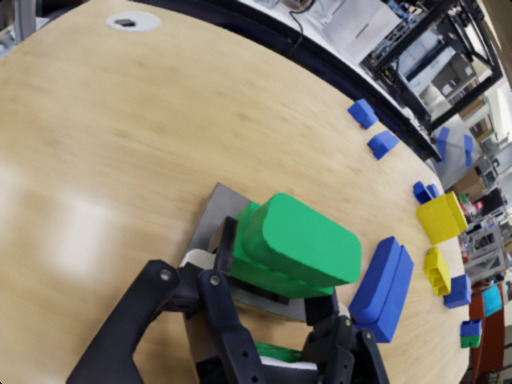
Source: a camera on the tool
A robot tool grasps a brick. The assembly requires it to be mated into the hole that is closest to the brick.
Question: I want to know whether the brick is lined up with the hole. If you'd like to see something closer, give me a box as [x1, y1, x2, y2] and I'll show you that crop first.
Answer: [180, 160, 360, 340]
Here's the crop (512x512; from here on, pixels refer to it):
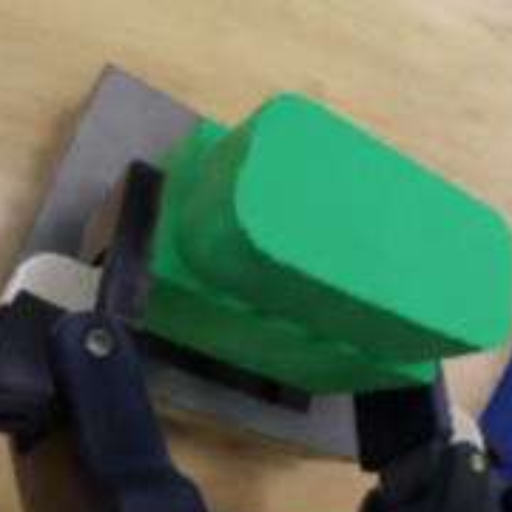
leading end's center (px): [230, 295]
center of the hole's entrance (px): [214, 309]
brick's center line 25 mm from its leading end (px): [290, 274]
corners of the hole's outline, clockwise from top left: [115, 189], [334, 296], [307, 415], [62, 319]
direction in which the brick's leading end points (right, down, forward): [-0.46, 0.44, 0.78]
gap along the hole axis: 3 mm
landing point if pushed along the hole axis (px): [224, 297]
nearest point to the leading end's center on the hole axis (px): [220, 308]

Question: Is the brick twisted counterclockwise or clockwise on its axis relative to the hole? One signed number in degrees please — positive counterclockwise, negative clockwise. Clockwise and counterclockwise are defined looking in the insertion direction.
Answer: 0

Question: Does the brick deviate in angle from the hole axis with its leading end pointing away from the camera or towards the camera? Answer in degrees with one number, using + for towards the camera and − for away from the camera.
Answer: -1

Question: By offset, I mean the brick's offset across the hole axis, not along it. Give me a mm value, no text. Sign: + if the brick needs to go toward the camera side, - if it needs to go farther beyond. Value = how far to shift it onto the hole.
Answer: 4
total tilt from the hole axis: 1°
